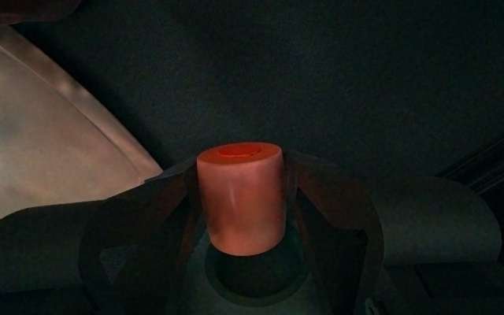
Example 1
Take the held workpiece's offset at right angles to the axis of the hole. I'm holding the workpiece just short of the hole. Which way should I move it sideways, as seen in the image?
Right.
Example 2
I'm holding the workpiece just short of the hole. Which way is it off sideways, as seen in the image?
Left.
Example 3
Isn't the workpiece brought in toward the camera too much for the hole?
No
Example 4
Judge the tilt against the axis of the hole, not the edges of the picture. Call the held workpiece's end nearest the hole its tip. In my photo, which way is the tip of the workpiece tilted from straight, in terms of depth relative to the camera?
Toward the camera
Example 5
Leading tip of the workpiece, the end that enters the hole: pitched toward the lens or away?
Toward the lens
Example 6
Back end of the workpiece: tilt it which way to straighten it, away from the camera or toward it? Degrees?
Toward the camera, 10°
